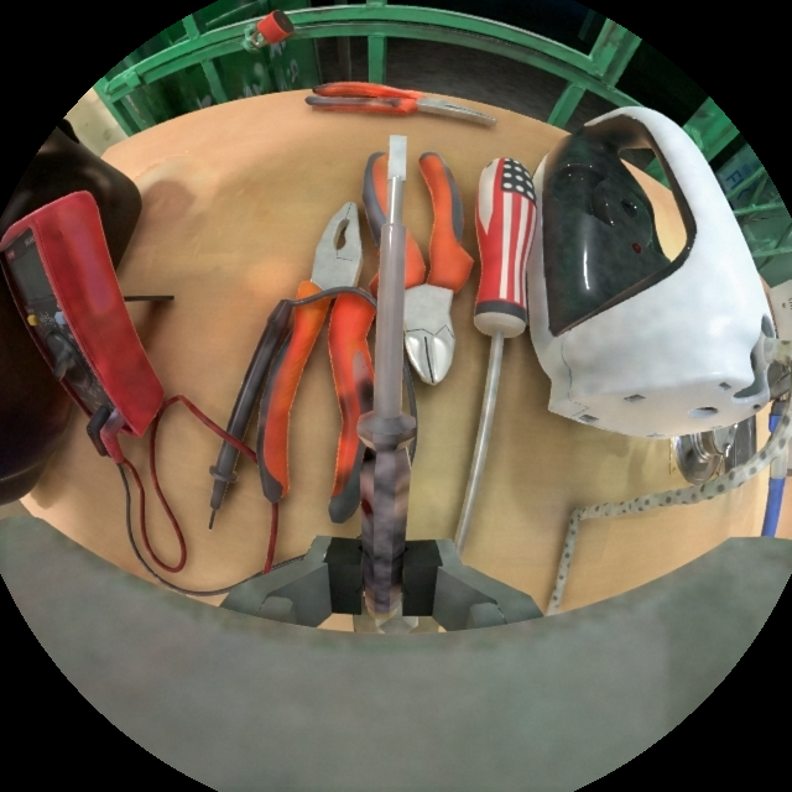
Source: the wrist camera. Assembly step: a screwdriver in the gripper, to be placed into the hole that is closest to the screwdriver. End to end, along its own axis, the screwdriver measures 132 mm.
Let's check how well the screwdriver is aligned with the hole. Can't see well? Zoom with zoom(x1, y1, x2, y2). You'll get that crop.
zoom(300, 520, 450, 670)
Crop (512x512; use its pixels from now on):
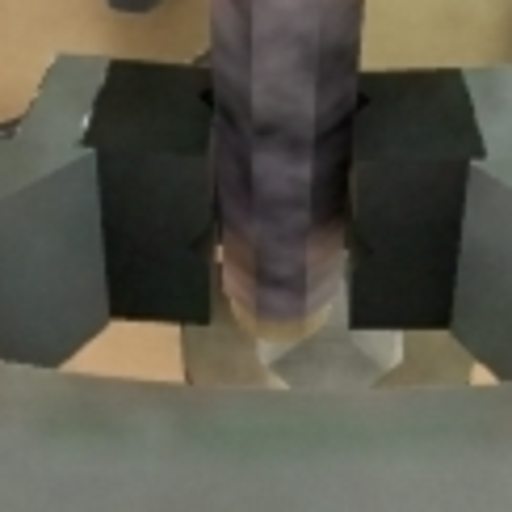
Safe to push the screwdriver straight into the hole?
Not yet. Shift the screwdriver 5 mm to the right and 3 mm further from the camera. Then slide it straight in.
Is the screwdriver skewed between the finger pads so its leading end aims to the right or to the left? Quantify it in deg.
Left, 0.3°
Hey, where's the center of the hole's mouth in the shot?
(329, 334)
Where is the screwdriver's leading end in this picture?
(281, 306)
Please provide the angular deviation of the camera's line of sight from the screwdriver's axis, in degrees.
30.1°
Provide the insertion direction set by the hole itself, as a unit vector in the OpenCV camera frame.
[-0.03, 0.95, 0.30]
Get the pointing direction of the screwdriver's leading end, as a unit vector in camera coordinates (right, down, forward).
[-0.04, 0.95, 0.32]
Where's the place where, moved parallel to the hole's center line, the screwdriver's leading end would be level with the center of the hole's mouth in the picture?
(281, 353)
